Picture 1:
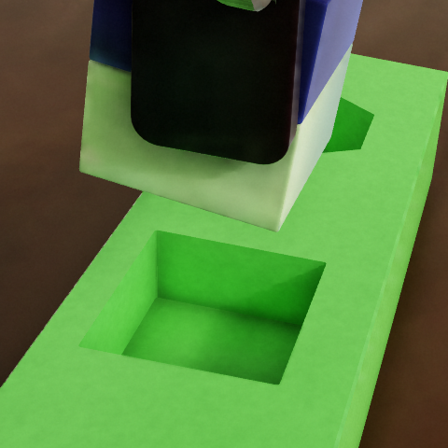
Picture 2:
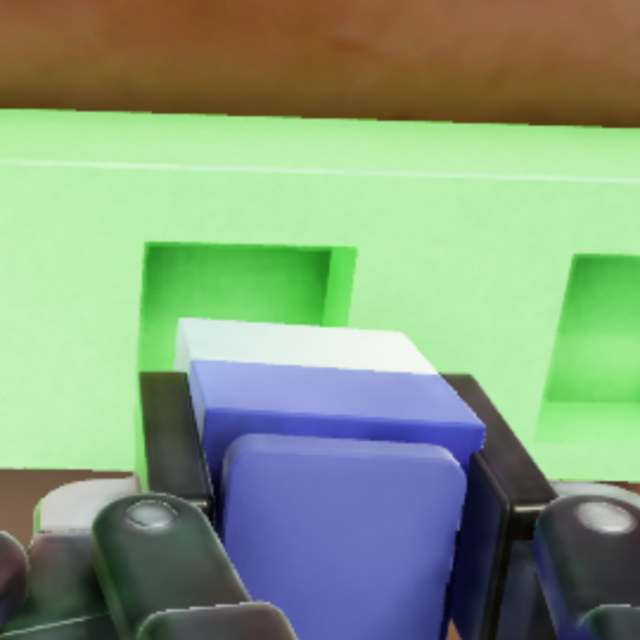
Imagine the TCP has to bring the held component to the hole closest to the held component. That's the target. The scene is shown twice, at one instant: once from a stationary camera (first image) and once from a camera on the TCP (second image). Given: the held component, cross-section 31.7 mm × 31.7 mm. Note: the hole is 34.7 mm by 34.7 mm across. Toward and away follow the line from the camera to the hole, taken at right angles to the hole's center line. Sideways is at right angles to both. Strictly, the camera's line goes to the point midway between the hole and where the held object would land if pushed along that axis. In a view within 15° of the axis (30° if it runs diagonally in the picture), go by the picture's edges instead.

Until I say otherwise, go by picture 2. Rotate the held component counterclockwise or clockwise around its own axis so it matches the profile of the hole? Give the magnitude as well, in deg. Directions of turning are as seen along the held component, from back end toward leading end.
Counterclockwise, 2°
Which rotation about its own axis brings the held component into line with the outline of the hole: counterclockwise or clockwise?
Counterclockwise
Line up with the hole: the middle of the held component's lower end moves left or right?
Left
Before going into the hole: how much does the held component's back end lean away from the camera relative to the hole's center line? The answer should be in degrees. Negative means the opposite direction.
-6
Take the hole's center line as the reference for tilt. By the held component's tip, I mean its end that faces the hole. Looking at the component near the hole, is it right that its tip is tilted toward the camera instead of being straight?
No
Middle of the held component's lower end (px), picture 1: (215, 153)
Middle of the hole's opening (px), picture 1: (212, 301)
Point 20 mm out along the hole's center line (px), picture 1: (214, 212)
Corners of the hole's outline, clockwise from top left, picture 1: (155, 229), (326, 262), (279, 385), (77, 346)
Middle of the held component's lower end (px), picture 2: (277, 430)
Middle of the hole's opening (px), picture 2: (241, 343)
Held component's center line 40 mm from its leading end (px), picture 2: (329, 549)
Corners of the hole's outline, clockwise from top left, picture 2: (144, 241), (358, 247), (331, 438), (132, 433)
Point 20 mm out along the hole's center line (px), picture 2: (259, 393)
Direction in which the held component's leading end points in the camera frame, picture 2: [0.00, -0.34, 0.94]
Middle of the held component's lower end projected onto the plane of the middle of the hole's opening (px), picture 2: (245, 343)
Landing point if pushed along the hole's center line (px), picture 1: (211, 303)
